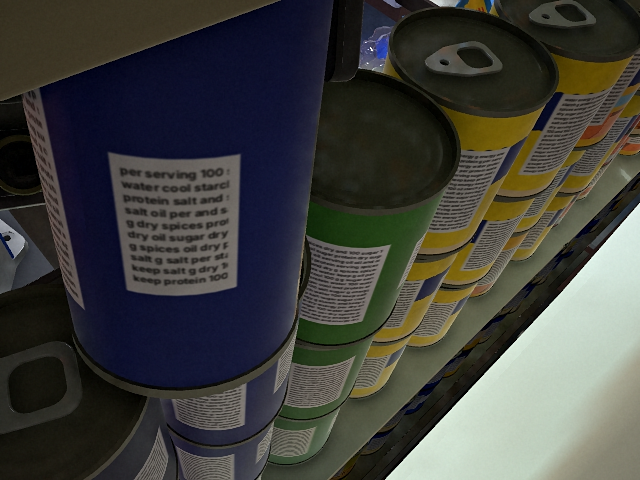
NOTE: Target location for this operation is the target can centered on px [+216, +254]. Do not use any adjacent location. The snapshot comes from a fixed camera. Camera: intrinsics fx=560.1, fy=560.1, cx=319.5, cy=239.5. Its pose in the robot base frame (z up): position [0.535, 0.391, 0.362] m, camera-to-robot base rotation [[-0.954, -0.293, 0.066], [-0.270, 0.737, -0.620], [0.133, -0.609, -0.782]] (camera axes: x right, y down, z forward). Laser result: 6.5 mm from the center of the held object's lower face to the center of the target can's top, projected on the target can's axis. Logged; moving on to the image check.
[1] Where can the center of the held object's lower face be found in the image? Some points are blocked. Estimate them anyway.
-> (189, 307)

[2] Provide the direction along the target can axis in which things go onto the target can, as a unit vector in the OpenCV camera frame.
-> [-0.13, 0.61, 0.78]

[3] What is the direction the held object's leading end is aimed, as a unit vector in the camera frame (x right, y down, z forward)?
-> [-0.11, 0.78, 0.61]

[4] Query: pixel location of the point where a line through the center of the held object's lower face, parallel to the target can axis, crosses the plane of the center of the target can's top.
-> (190, 320)

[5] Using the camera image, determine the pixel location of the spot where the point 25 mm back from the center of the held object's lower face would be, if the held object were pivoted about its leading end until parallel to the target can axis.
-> (183, 245)

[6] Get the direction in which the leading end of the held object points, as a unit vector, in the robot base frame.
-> [-0.08, 0.23, -0.97]

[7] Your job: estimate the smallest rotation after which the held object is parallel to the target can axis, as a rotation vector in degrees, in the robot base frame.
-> [-13, -5, 0]

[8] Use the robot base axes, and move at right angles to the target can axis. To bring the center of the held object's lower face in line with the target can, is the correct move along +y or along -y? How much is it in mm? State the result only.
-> 21 mm -y

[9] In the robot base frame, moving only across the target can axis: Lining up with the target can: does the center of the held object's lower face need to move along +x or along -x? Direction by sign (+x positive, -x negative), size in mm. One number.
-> +2

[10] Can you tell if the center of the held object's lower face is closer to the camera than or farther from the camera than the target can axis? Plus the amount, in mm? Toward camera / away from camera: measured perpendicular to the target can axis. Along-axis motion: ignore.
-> 20 mm closer

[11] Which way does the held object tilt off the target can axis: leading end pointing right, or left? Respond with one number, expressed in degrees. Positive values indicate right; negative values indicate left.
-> -1

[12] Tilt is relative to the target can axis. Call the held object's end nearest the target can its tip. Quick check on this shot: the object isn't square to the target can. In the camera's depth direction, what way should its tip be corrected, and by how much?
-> Away from the camera, 14°

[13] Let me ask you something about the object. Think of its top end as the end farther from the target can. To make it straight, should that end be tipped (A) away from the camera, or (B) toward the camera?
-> B

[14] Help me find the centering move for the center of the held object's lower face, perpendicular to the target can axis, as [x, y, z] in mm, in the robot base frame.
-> [1.9, -21.2, 0.0]
